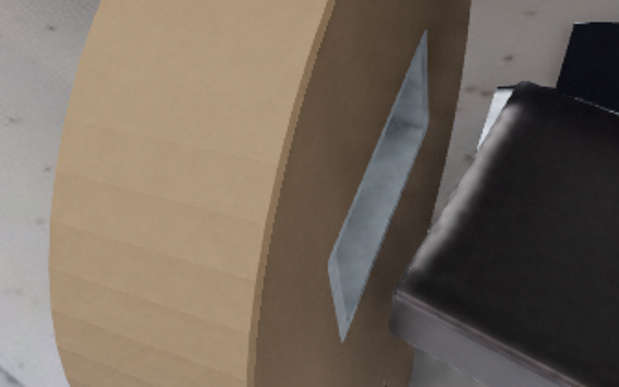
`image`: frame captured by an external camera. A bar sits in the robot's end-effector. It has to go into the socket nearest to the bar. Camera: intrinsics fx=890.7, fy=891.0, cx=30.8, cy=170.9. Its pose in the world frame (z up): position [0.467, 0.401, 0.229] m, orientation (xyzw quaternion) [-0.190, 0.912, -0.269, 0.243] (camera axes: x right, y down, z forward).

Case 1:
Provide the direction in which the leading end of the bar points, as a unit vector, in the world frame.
[0.97, -0.17, 0.16]

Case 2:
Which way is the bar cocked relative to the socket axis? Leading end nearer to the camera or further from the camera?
Nearer

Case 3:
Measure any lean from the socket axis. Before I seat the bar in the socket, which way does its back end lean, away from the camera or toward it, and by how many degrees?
Away from the camera, by 2 degrees.

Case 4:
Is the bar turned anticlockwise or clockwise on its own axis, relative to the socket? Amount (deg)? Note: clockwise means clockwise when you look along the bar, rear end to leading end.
10° anticlockwise

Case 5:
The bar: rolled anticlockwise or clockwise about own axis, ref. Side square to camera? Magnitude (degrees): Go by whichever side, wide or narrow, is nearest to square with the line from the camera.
22° clockwise

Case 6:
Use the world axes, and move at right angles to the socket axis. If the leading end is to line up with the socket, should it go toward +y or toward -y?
-y

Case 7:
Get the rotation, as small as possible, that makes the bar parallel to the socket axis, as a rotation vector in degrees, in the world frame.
[0, 9, 10]

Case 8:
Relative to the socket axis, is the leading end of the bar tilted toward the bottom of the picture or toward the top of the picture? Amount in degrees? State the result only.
13° up

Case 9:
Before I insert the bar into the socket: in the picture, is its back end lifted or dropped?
Dropped

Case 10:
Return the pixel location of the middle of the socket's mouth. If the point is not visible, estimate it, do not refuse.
(384, 185)

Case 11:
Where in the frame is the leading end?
(450, 208)

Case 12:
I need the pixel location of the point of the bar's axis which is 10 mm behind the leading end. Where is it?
(513, 237)

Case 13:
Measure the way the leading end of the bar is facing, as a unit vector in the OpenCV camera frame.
[-0.76, -0.43, 0.48]

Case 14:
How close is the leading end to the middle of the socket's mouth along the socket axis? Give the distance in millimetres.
11.0 mm
